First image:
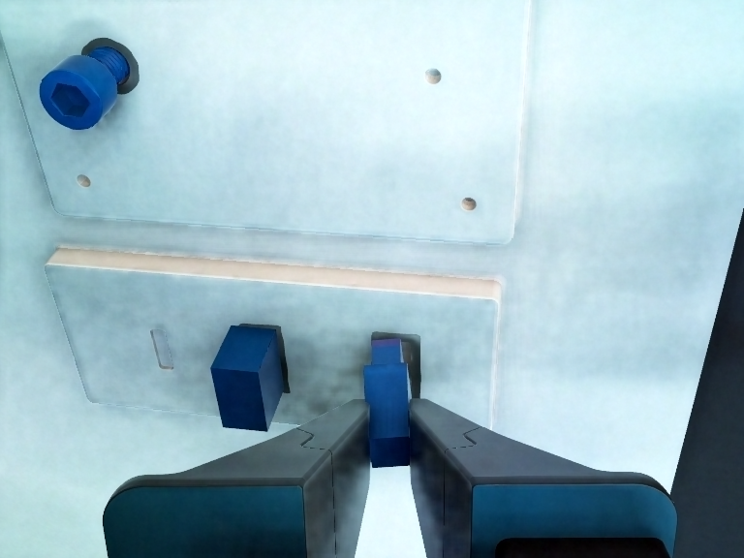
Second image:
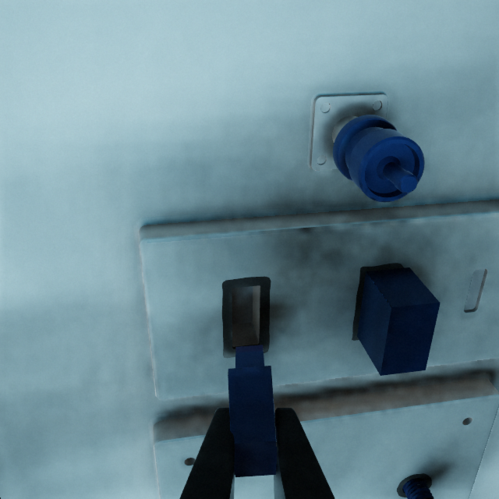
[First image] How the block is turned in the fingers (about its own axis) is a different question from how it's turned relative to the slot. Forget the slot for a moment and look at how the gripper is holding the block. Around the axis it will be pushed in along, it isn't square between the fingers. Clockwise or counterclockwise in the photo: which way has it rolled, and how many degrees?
counterclockwise, 6 degrees
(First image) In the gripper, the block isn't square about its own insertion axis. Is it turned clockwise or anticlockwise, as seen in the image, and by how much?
anticlockwise, 6°
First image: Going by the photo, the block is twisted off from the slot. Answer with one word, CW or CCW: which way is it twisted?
CCW
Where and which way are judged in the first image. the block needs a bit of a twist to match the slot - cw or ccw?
cw
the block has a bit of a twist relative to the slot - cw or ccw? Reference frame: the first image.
ccw
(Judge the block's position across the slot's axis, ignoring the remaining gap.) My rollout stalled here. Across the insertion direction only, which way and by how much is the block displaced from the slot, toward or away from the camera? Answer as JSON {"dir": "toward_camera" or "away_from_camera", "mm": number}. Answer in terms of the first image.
{"dir": "toward_camera", "mm": 10.0}
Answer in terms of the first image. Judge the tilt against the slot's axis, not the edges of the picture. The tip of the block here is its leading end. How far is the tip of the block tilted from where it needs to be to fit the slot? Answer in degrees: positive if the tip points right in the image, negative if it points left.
-9°
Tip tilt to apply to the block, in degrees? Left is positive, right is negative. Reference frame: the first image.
-9°
